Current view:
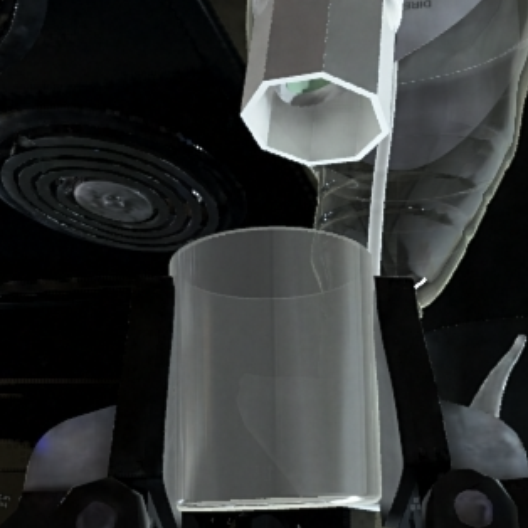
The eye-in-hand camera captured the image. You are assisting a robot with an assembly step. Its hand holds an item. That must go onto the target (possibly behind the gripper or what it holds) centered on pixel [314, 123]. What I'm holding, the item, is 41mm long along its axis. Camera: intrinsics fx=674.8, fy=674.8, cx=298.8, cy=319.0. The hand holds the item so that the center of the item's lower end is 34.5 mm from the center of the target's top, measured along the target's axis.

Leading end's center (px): (271, 268)
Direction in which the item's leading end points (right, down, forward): [-0.04, -0.96, 0.28]
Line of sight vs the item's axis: 69°
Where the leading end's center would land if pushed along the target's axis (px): (290, 108)
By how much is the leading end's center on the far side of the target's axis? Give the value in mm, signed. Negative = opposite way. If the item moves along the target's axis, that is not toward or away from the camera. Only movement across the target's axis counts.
-3.7
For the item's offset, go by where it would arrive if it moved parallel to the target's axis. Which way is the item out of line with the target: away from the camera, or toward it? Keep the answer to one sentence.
It is out of line toward the camera.
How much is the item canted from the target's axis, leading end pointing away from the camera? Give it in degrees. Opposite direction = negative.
-4
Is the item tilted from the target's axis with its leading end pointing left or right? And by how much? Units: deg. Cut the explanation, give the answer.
Left, 8°
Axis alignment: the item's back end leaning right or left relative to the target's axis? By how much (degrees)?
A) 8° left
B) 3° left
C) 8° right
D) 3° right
C
